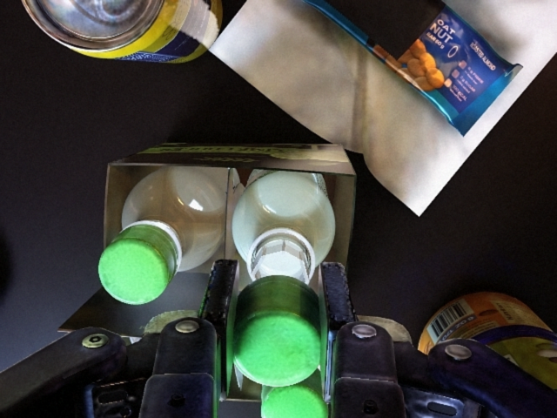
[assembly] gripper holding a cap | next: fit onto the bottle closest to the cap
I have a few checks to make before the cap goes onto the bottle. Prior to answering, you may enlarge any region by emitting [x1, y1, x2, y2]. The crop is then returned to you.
[200, 220, 380, 400]
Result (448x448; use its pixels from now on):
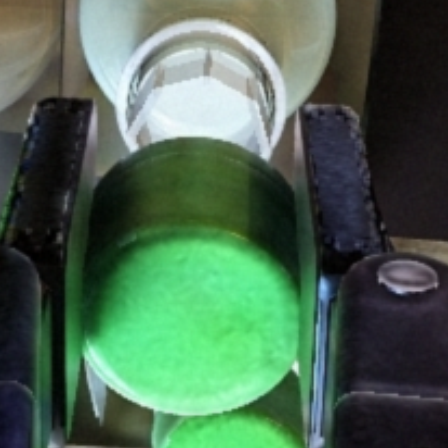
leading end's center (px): [193, 233]
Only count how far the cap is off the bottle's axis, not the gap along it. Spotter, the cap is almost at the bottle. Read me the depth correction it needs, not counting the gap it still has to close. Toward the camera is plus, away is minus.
-2.6 mm
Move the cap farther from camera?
Yes
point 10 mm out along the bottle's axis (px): [196, 170]
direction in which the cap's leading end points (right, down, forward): [0.02, -0.37, 0.93]
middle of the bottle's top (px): [198, 144]
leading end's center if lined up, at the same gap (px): [190, 254]
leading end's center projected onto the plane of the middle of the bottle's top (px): [201, 127]
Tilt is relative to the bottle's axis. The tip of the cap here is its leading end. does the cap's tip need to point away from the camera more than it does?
yes
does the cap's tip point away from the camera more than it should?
no
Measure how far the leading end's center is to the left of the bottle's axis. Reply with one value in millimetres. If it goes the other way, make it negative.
-0.2
